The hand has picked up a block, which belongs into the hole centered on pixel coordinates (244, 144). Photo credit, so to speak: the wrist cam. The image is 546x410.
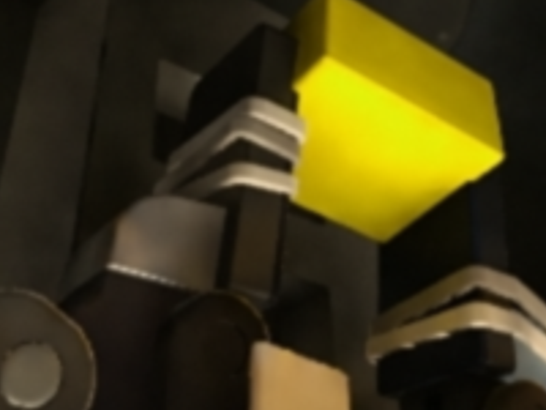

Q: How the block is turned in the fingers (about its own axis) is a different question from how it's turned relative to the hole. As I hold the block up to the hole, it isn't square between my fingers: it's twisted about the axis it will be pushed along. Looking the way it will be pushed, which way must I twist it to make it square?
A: Counterclockwise
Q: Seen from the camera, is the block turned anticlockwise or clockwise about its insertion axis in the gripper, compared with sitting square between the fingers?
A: Clockwise
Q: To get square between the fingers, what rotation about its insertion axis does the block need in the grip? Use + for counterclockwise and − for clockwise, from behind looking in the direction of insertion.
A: 5°
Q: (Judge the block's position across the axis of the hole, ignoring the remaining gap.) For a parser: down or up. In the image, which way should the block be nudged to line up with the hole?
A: up
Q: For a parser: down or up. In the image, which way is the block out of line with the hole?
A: down
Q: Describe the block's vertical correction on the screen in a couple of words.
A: Move it up
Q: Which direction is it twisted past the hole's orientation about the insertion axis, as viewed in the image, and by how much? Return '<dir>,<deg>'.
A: clockwise,8
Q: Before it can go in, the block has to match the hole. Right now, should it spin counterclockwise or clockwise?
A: counterclockwise
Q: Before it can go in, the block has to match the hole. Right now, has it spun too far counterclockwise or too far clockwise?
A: clockwise
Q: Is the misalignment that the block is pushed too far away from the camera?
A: No
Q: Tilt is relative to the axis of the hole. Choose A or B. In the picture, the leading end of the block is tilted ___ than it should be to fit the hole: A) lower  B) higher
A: A
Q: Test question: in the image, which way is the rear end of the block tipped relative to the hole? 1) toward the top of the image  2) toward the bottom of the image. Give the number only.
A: 1
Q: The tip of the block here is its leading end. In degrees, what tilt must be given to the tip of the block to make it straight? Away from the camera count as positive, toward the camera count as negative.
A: -3°
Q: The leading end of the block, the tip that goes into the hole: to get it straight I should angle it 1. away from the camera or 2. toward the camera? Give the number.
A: 2
